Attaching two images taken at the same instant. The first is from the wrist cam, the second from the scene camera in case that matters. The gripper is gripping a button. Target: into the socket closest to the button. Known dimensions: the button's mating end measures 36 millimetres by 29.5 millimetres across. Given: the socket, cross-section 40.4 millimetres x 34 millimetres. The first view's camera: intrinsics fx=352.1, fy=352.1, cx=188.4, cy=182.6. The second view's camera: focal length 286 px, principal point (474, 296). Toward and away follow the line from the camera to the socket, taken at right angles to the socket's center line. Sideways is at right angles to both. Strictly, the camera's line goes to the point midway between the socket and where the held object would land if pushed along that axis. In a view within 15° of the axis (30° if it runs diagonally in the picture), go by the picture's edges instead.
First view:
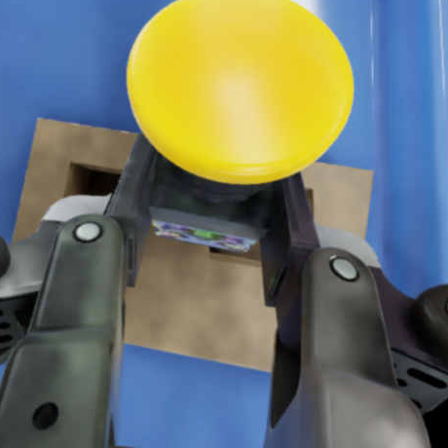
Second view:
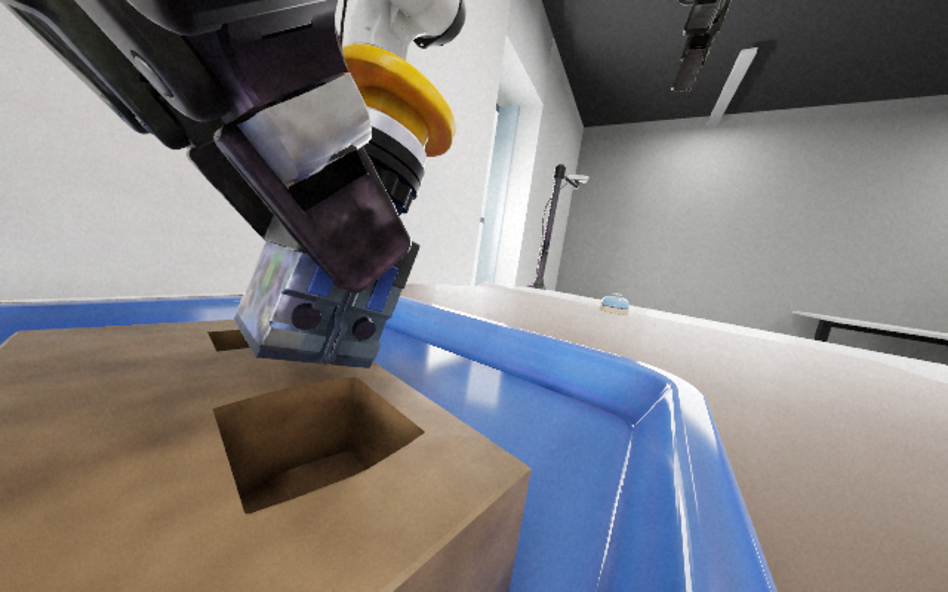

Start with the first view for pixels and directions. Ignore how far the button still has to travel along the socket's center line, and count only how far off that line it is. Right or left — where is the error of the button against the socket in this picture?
Left

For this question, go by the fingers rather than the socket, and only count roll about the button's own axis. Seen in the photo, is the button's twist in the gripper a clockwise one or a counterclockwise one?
It's a clockwise twist.

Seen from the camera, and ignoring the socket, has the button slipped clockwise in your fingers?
Yes

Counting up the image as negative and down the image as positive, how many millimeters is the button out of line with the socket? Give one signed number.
-6.0 mm

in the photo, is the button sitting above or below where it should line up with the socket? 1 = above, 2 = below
1

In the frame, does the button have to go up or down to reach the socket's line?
It has to go down in the frame.

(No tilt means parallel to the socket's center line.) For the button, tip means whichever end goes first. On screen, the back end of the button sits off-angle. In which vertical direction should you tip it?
Down

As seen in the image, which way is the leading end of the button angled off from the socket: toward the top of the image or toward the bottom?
bottom

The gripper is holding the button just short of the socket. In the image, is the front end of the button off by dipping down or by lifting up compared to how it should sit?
down

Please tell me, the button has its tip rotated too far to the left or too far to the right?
Too far to the left.

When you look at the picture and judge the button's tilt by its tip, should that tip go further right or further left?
The tip should go further right.

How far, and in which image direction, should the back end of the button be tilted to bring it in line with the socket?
4.4° to the left
